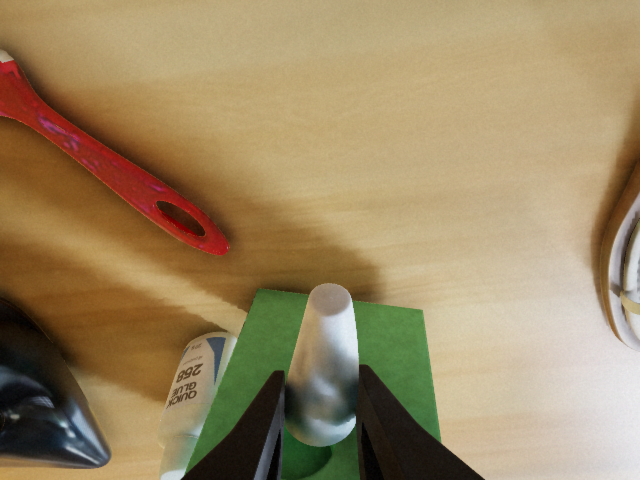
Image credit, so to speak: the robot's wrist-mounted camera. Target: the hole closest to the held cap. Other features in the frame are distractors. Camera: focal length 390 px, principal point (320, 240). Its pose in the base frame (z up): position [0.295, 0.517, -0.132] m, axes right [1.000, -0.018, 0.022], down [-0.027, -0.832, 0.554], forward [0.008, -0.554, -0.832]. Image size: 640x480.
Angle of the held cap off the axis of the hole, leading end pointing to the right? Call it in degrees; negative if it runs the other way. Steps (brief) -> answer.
Leading end at (319, 408)
50 mm back along its center line: (328, 316)
If it were straight, that would be at (332, 283)
The difference has a component of 2.8 px to the left
At about 4.42 px/mm, that's 2.8 / 4.42 = 0.6 mm
Its rear end leans asin(0.6 / 50) = 1° that way, so its leading end points to the right
Final answer: 1
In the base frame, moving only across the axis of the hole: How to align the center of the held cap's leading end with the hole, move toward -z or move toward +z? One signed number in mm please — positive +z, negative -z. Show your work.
Move to the right ≈ -8.0 mm, along [0.99, -0.08, 0.06]
Move further from the camera ≈ 0.9 mm, along [0.06, 0.00, -1.00]
z: -8.0 × 0.06 + 0.9 × -1.0 = -1.4 mm
Final answer: -1.4
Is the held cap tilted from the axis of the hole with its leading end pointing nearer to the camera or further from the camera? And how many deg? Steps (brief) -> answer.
If it were straight, the held cap would be seen about 33° from end-on
It's seen about 22° from end-on
Its rear end leans 33 - 22 = 11° nearer to the camera, so its leading end points further from the camera
Final answer: 11 deg further
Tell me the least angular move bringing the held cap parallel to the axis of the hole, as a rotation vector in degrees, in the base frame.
[-11, 1, -1]
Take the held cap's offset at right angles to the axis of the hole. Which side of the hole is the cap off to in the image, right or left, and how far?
Right, 8.0 mm
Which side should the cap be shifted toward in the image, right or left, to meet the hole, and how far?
Left, 8.0 mm
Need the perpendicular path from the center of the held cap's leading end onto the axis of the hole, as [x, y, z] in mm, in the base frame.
[-7.9, 0.7, -1.3]
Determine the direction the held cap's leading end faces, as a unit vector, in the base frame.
[-0.06, -0.98, -0.20]
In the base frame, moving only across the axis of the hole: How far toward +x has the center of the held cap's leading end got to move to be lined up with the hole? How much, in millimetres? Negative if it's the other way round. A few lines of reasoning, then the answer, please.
Move to the right ≈ -8.0 mm, along [0.99, -0.08, 0.06]
Move further from the camera ≈ 0.9 mm, along [0.06, 0.00, -1.00]
x: -8.0 × 0.99 + 0.9 × 0.06 = -7.9 mm
Final answer: -7.9
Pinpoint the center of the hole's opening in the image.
(292, 435)
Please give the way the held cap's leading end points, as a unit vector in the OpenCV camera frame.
[-0.04, 0.71, 0.71]
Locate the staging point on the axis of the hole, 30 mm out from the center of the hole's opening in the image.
(294, 378)
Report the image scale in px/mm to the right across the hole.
3.0
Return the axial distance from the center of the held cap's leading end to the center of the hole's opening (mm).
17.2
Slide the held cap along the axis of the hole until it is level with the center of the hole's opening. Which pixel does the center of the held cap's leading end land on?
(315, 439)
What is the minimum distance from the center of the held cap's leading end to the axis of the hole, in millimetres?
8.0
